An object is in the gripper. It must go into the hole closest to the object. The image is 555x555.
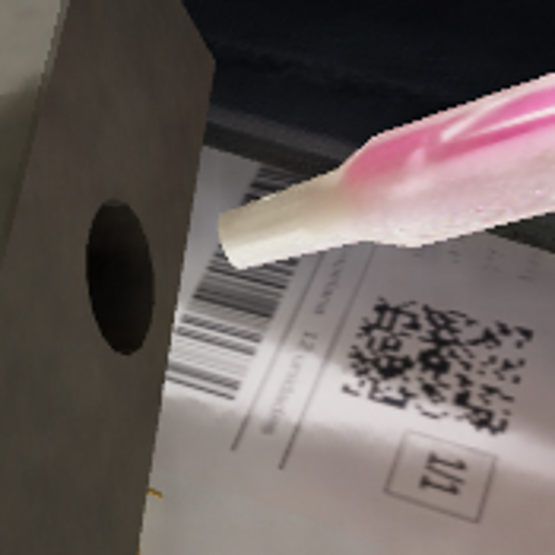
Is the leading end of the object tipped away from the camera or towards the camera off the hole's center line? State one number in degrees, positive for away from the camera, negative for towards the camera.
3

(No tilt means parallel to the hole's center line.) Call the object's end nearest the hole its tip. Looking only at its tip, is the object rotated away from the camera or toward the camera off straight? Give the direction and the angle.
Away from the camera, 3°

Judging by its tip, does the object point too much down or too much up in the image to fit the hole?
down

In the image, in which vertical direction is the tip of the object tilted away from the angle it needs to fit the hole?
Down

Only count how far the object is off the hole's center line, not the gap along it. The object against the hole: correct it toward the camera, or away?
away

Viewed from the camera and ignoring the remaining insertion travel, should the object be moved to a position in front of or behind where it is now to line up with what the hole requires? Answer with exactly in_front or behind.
behind

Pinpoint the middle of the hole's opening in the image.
[121, 276]

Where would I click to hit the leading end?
[232, 240]

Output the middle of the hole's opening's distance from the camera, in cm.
12.6 cm

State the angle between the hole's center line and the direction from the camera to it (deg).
65

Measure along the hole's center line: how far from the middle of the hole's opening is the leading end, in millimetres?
13 mm

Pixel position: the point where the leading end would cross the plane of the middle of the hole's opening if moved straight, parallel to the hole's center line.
[105, 251]

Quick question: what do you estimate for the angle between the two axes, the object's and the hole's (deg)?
12
